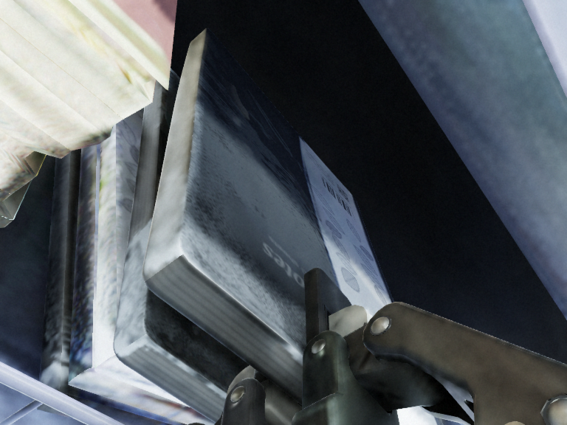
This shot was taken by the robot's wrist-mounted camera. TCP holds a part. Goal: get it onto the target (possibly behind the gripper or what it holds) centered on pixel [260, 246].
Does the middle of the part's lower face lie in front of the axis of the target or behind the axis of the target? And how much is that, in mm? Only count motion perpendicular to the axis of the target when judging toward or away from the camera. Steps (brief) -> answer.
Leading end at (287, 230), target at (260, 246)
Gap along the axis ≈ 23.8 mm
Pushed straight on, it lands at (246, 258)
Its miss has a component of 17.4 px toward the viewer
Scale that way ≈ 0.73 px/mm
Offset = 17.4 / 0.73 = 23.8 mm
=> In front, 23.8 mm
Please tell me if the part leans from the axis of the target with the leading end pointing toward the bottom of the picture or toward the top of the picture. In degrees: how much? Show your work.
Leading end at (287, 230)
10 mm back along its center line: (305, 217)
If it were straight, that would be at (305, 217)
The difference has a component of 0.1 px toward the top of the picture
At about 2.25 px/mm, that's 0.1 / 2.25 = 0.0 mm
Its back end leans asin(0.0 / 10) = 0° that way
=> 0°
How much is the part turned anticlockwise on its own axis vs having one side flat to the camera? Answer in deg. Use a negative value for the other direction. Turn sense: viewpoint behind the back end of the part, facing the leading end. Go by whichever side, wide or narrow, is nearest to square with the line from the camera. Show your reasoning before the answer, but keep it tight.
Across its leading end, its midline runs from (170, 111) to (374, 319)
Square to the camera, that would run from (194, 96) to (381, 365)
So it's rolled about 31° anticlockwise
=> 31
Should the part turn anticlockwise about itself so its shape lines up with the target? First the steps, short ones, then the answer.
Across its leading end, its midline runs from (170, 111) to (374, 319)
Matched to the target, that would run from (169, 119) to (371, 308)
So it's rolled about 6° clockwise
=> Yes
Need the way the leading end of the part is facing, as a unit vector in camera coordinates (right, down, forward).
[-0.79, 0.56, 0.27]
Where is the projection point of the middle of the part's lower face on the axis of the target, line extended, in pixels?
(297, 221)
